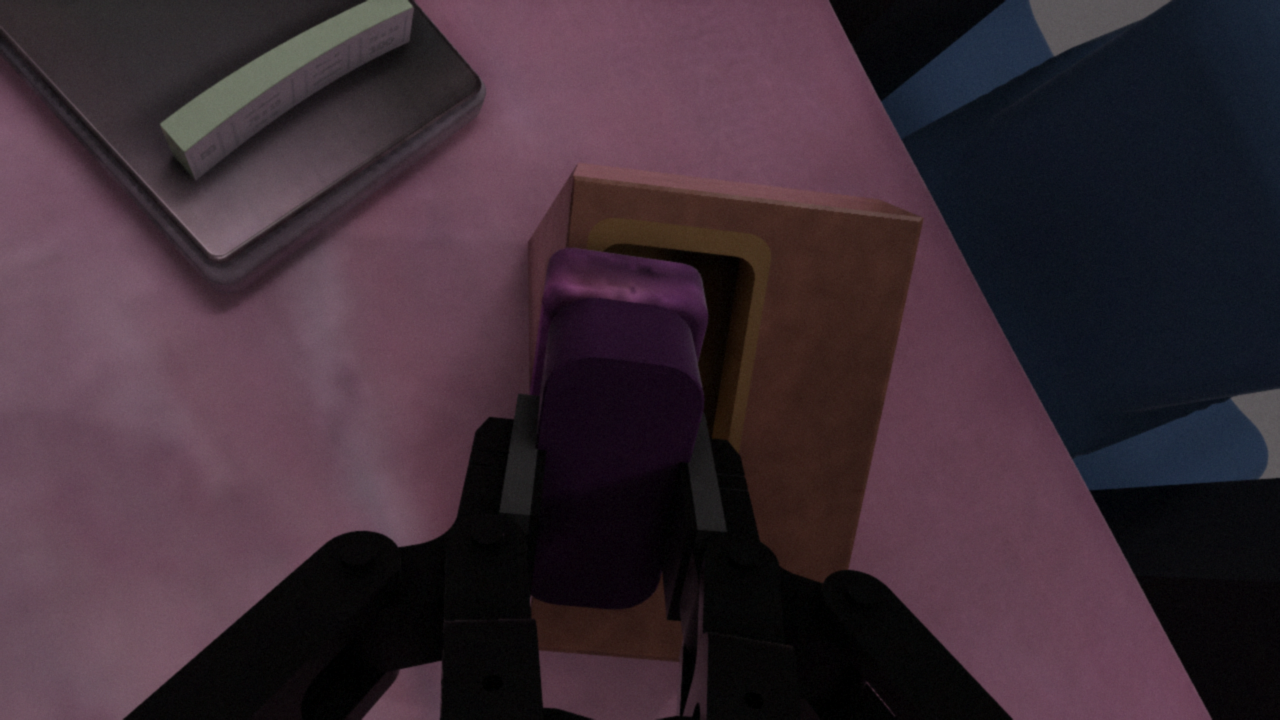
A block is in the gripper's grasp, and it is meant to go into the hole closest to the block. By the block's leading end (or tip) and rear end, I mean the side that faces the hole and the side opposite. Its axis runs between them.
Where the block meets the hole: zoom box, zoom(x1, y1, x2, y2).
zoom(410, 100, 930, 620)
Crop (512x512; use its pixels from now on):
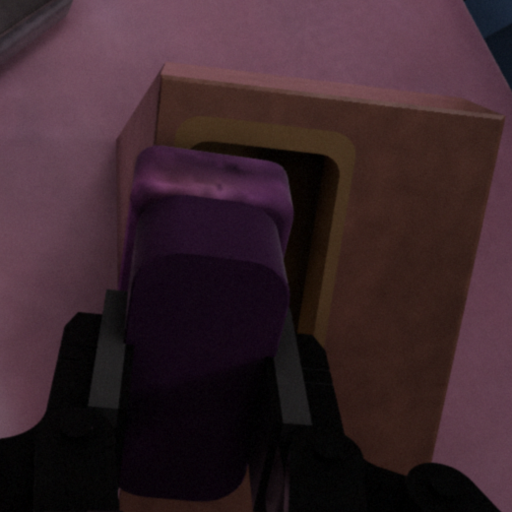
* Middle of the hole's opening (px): (247, 283)
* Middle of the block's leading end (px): (192, 275)
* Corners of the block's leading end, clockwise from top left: (139, 139), (289, 160), (236, 388), (107, 374)
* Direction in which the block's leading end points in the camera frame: [-0.05, -0.52, 0.85]
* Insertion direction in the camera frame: [-0.03, -0.29, 0.96]
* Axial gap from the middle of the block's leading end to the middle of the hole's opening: 9.2 mm
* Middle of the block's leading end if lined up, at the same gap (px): (249, 296)
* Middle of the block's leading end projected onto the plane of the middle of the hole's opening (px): (192, 262)

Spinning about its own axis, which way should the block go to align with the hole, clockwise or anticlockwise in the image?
It should go anticlockwise.

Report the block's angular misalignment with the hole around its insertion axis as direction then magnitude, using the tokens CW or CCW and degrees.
CW 2.4

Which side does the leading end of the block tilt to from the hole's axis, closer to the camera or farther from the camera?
Closer

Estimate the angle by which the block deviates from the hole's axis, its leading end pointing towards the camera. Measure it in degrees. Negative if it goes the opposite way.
14.4

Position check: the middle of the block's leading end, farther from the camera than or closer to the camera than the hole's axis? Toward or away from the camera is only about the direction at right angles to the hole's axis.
Closer

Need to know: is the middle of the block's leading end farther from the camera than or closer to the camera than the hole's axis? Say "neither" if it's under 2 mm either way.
Closer
